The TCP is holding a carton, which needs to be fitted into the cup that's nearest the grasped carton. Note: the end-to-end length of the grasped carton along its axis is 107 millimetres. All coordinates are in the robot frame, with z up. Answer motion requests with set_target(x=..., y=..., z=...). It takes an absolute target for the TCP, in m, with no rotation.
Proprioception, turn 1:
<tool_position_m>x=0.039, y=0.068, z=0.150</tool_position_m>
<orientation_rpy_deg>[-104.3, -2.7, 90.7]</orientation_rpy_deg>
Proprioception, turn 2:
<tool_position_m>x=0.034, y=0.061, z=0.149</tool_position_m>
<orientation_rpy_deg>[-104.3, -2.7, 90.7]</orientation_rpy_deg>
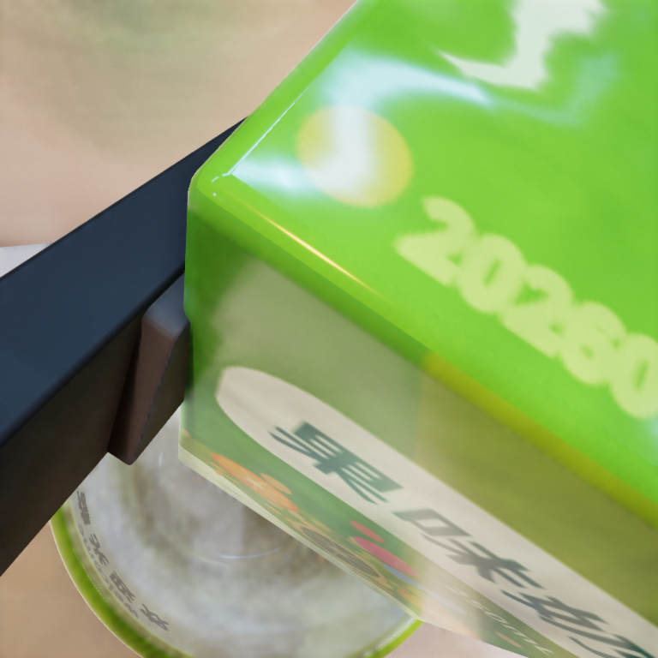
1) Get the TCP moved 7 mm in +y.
set_target(x=0.034, y=0.068, z=0.149)
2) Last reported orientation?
[-104.3, -2.7, 90.7]
